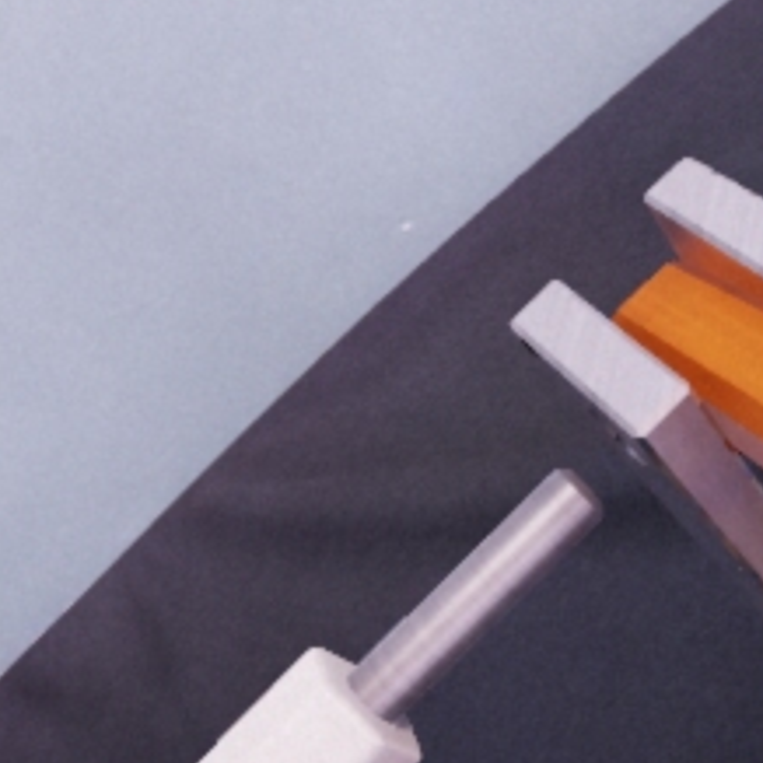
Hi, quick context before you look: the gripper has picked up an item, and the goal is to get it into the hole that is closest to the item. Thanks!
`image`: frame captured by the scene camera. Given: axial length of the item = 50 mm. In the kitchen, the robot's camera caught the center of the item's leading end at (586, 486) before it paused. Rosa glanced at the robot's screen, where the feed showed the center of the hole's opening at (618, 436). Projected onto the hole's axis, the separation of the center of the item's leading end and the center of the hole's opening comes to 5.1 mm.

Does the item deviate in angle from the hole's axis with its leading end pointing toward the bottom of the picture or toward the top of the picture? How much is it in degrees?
0 degrees
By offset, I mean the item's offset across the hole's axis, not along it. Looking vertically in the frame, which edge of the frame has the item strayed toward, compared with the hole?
The bottom edge
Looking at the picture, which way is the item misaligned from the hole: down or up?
Down
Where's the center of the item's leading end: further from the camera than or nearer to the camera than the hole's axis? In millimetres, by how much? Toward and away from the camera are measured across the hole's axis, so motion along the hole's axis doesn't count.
Can't tell exactly from this view: somewhere between 8.0 mm nearer and 13.0 mm further. I'd look again from closer, or from another side.
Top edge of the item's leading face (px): (563, 462)
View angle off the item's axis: 89 degrees
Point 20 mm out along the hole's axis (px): (458, 594)
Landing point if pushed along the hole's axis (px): (626, 446)
